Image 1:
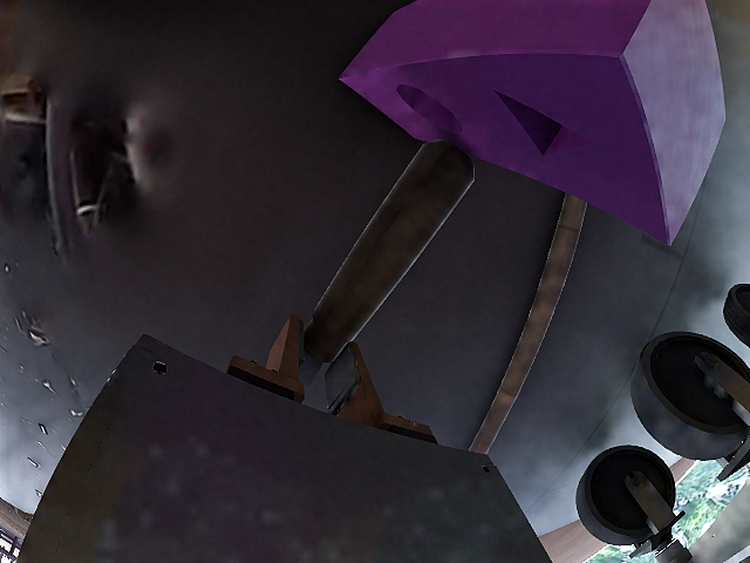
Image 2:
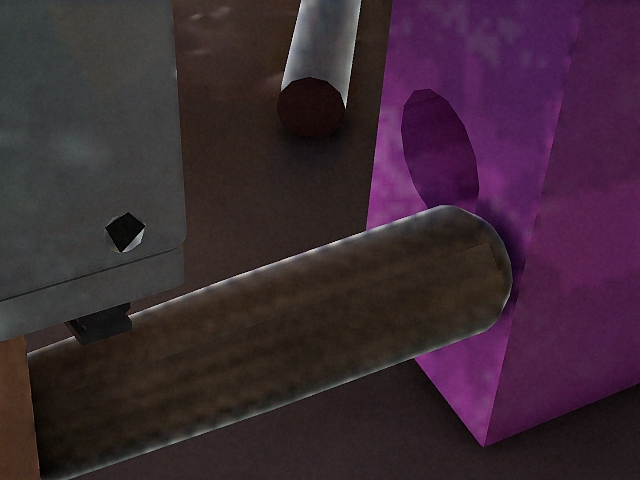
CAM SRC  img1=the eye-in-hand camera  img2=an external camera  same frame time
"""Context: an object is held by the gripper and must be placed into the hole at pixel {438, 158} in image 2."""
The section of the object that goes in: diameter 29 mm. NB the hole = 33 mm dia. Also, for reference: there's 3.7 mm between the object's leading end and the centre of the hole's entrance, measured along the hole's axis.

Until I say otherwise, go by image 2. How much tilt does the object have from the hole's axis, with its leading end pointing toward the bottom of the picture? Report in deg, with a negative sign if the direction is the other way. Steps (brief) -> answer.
Leading end at [485, 259]
50 mm back along its center line: [284, 331]
If it were straight, that would be at [282, 331]
The difference has a component of 0.8 px toward the bottom of the picture
At about 4.89 px/mm, that's 0.8 / 4.89 = 0.2 mm
Its rear end leans asin(0.2 / 50) = 0° that way
Answer: 0
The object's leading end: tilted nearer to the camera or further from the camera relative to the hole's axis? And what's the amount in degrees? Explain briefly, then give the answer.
If it were straight, the object would be seen about 61° from end-on
It's seen about 60° from end-on
Its rear end leans 61 - 60 = 1° nearer to the camera, so its leading end points further from the camera
Answer: Further, 1°
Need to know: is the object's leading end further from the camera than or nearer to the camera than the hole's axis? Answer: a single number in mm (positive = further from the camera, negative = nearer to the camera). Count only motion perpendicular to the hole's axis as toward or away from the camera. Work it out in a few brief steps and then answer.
Image 2: leading end at [485, 259], hole at [438, 158]
Image 1: leading end at [455, 152], hole at [429, 109]
Let g be the gap along the axis, d the offset away from image 2's camera, and s the offset downward in image 2
s ≈ 24.9 mm
In image 2 it looks -3.2 mm out along the axis: 0.88 g + 0.47 d - 0.02 s = -3.2
In image 1 it looks 21.4 mm across the axis (right is positive): -0.92 d + 0.4 s = 21.4
Solving: g = 3.6 mm, d = -12.4 mm
Answer: -12.4
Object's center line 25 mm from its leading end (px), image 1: [425, 194]
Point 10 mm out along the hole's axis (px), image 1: [415, 128]
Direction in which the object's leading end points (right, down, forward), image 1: [0.56, -0.79, -0.24]
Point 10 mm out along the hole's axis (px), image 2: [401, 169]
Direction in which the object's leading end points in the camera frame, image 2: [0.87, -0.29, 0.40]
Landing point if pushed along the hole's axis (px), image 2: [499, 255]
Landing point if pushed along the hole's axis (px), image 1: [460, 146]
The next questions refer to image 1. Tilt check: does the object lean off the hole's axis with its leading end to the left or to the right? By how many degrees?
Left, 1°
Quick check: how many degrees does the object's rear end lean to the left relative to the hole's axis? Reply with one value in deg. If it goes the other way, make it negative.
-1
